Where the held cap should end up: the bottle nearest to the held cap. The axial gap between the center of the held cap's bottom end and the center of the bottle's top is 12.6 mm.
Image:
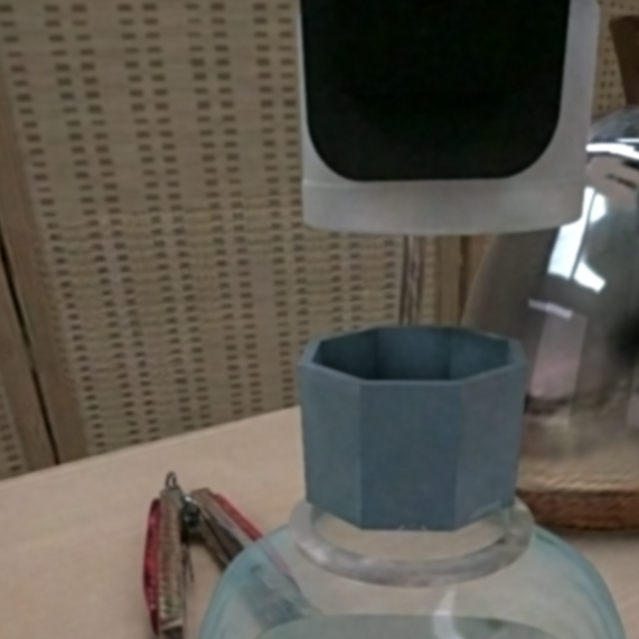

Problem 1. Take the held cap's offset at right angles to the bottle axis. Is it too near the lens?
No
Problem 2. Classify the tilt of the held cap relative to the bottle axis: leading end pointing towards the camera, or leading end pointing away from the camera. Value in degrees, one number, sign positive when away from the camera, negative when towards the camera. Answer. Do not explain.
-2
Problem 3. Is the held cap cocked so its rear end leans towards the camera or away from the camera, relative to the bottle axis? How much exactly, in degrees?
2° away
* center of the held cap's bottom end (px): (441, 219)
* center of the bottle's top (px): (413, 351)
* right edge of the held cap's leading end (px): (581, 217)
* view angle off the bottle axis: 75°
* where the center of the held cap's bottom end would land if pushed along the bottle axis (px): (437, 332)
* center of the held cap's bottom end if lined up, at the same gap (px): (415, 230)
